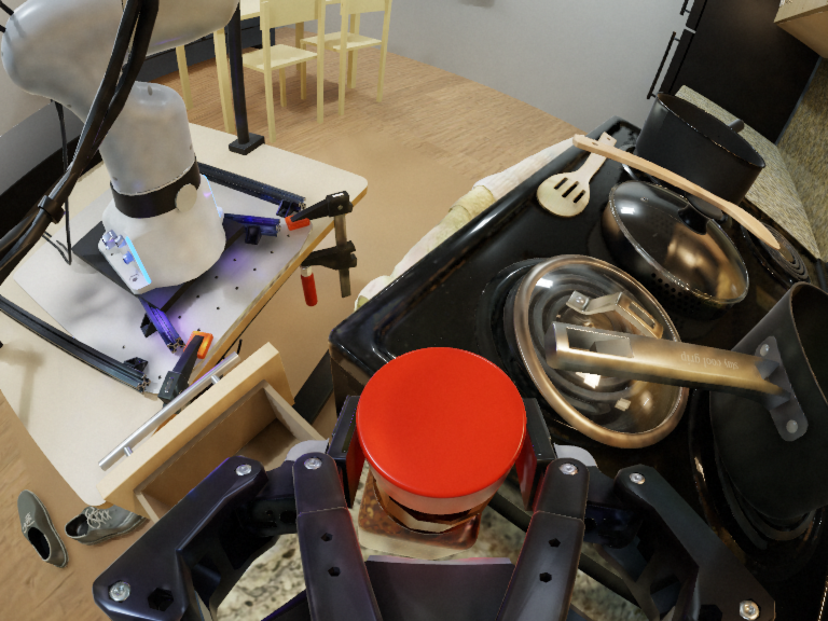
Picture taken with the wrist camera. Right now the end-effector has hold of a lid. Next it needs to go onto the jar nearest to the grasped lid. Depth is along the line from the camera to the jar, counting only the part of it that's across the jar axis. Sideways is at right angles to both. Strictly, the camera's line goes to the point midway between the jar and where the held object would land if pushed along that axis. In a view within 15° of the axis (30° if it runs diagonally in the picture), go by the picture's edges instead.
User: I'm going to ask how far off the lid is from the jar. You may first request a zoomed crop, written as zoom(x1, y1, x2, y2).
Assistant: zoom(280, 320, 550, 590)
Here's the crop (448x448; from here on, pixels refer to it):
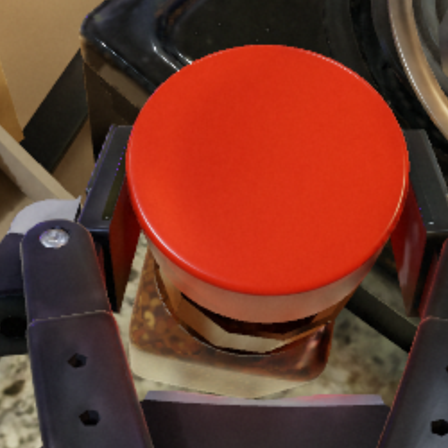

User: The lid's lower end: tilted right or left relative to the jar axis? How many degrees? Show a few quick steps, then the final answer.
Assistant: Lower end at (265, 209)
20 mm back along its center line: (267, 175)
If it were straight, that would be at (282, 177)
The difference has a component of 14.5 px left
At about 4.96 px/mm, that's 14.5 / 4.96 = 2.9 mm
Its tail end leans asin(2.9 / 20) = 8° that way, so its lower end points right
Final answer: right, 8°

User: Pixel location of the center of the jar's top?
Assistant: (269, 238)

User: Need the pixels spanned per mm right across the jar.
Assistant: 4.3

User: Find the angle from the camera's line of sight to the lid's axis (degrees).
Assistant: 20°

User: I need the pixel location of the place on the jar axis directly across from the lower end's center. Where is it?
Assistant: (274, 230)

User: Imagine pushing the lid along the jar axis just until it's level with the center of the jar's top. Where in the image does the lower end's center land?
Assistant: (260, 217)
